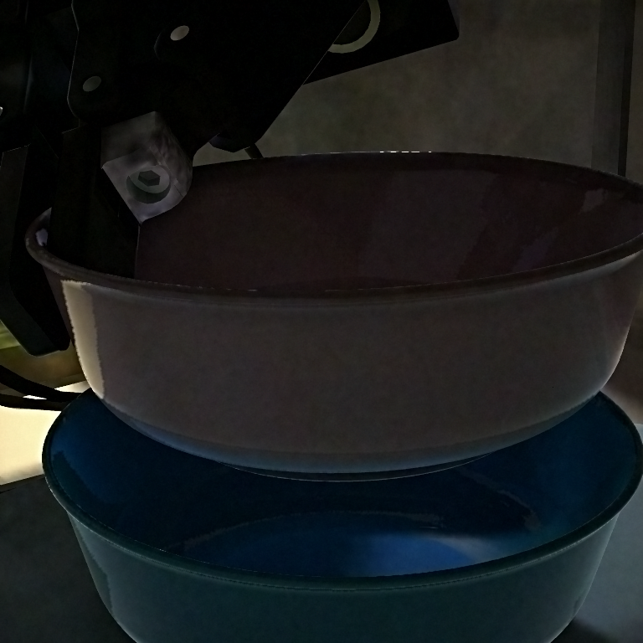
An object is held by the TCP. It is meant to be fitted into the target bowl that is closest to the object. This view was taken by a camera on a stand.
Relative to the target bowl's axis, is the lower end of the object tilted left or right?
Right
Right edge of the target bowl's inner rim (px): [630, 437]

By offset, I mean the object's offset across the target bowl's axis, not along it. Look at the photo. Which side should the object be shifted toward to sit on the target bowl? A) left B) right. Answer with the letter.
A
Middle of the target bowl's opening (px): [341, 435]
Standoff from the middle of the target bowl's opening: 7.1 mm
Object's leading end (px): [354, 418]
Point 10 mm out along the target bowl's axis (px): [342, 387]
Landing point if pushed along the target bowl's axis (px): [353, 453]
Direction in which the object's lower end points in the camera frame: [0.04, 0.96, 0.28]

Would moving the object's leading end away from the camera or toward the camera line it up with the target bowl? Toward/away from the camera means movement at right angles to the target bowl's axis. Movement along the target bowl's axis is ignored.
Away

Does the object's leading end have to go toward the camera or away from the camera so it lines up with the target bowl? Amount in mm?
Away, 8.3 mm
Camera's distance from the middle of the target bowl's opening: 32.5 cm
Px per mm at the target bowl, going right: 5.1

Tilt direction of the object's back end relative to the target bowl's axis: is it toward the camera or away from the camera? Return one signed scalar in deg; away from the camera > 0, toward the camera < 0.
4

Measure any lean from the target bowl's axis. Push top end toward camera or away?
toward
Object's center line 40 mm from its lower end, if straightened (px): [355, 216]
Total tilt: 5 deg
